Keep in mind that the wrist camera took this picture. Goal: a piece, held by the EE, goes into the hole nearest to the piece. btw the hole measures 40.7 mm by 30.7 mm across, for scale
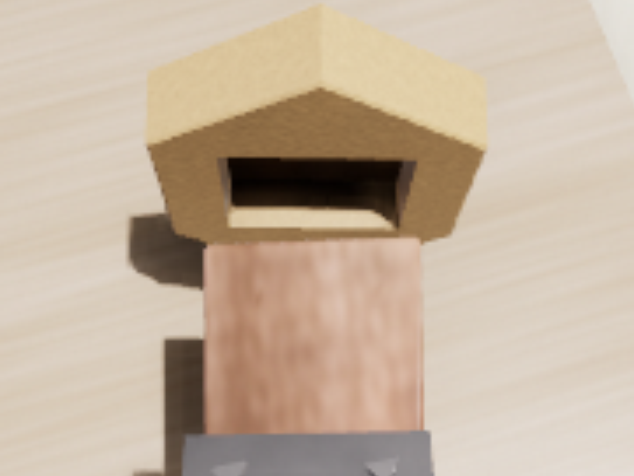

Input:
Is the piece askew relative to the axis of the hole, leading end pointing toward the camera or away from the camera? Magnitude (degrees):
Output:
Toward, 9°
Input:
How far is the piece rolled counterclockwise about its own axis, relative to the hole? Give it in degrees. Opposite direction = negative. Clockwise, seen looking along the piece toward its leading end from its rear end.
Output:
8
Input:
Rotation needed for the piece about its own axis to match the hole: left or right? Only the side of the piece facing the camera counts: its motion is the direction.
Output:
Right
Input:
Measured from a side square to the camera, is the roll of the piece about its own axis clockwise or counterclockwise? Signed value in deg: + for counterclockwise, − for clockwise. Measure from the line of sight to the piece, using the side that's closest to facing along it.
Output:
6
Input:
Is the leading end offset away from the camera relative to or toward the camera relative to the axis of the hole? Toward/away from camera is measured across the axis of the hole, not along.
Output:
Toward
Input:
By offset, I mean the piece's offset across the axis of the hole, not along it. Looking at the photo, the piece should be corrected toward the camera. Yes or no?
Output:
No
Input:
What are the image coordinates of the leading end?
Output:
(319, 261)
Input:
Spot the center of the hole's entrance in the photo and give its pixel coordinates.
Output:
(315, 196)
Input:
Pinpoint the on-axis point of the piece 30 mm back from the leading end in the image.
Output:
(320, 410)
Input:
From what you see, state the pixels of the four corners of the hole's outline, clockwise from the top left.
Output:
(216, 157), (417, 159), (399, 228), (228, 227)
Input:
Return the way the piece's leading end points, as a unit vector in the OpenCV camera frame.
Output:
[-0.01, -1.00, 0.04]
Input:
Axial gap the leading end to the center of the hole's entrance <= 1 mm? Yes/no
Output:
No
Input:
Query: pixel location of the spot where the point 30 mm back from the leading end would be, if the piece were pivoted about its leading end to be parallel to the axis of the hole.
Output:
(320, 406)
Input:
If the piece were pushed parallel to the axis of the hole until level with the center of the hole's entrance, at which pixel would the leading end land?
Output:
(318, 165)
